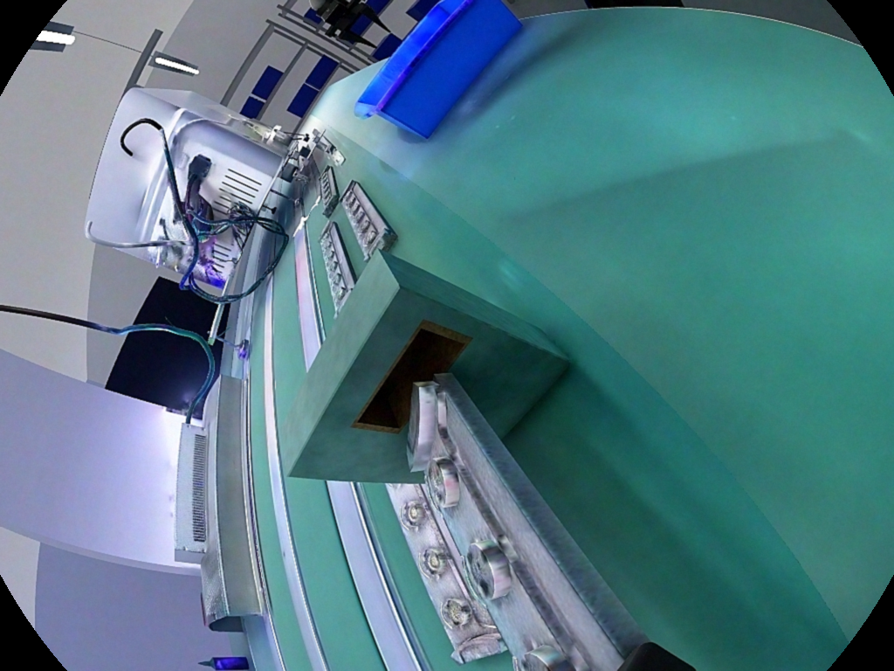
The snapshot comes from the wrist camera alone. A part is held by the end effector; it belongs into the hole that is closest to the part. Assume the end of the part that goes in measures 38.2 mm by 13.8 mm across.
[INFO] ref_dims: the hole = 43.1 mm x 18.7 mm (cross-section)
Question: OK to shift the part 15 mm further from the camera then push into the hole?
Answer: Not yet. That move goes the wrong way. Swing the part's back end 13 degrees further from the camera, pivoting on its leading end. Turn it 24 degrees clockwise, as seen from its back end. Move the part 15 mm nearer to the camera. Then guide it straight in.

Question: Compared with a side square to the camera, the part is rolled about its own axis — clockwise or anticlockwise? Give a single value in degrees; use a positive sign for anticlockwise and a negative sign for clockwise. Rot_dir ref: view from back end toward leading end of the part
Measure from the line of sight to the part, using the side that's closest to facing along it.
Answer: -26
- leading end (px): (426, 419)
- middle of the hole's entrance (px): (408, 385)
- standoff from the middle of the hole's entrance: 6 mm
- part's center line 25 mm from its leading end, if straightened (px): (454, 475)
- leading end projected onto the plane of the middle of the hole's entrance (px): (421, 408)
